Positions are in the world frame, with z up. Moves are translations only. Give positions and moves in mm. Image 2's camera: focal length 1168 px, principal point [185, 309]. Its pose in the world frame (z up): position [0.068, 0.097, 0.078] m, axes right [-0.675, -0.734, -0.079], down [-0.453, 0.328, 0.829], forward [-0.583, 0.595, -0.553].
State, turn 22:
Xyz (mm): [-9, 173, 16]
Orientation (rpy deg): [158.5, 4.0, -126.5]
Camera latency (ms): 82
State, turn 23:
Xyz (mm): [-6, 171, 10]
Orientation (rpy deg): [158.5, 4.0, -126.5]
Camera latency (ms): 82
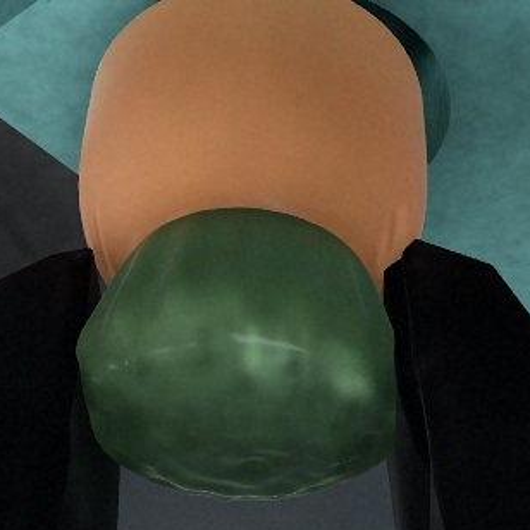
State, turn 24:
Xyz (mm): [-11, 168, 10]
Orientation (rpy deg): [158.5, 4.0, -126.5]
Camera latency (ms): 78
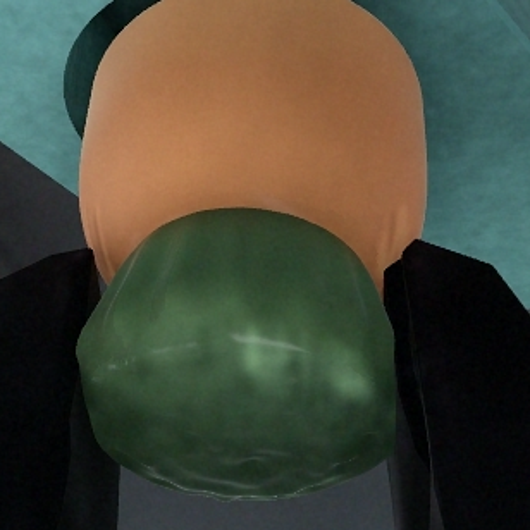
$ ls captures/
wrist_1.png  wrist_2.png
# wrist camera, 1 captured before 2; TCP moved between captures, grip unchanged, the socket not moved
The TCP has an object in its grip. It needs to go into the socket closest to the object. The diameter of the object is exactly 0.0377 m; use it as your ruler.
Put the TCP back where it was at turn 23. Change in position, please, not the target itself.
[5, 3, 0]
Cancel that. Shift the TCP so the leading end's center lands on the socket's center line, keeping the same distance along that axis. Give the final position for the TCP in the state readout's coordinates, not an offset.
[-12, 173, 10]
